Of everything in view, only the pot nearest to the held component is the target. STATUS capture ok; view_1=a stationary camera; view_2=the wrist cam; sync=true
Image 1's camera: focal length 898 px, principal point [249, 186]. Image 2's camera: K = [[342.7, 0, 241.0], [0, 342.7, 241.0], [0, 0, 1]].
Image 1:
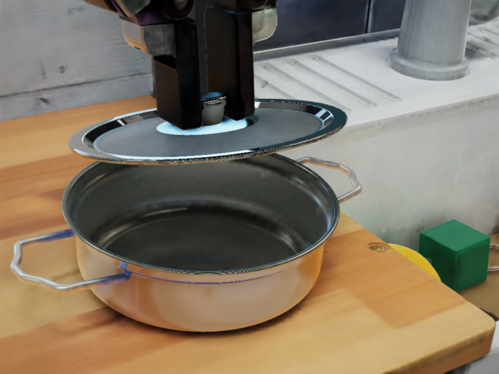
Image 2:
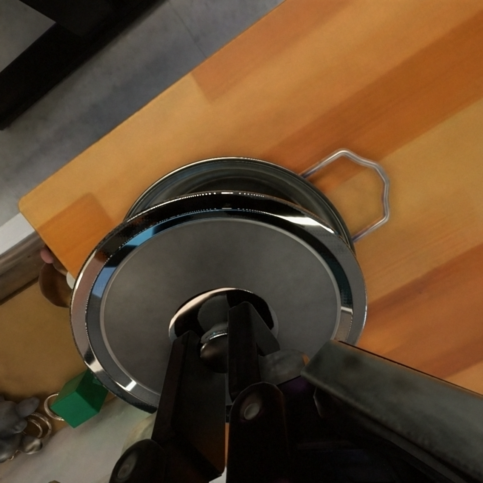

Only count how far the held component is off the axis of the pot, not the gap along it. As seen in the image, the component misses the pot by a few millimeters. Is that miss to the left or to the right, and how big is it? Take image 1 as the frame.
To the right, 1.5 mm
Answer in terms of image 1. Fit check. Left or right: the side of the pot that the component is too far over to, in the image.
Right
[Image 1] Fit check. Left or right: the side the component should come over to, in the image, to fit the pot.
Left
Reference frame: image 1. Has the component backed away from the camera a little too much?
Yes
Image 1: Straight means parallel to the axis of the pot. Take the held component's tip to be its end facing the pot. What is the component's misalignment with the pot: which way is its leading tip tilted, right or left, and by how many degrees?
Right, 7 degrees
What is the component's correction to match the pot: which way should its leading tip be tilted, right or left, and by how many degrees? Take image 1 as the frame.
Left, 7 degrees
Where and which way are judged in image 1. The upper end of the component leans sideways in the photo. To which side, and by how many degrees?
Left, 7°
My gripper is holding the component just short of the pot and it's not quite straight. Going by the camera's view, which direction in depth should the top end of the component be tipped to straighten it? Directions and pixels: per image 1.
Toward the camera
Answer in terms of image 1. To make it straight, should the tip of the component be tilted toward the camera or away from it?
The tip should be tilted 12° away from the camera.
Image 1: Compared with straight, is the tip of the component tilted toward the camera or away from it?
The tip is tilted 12° toward the camera.
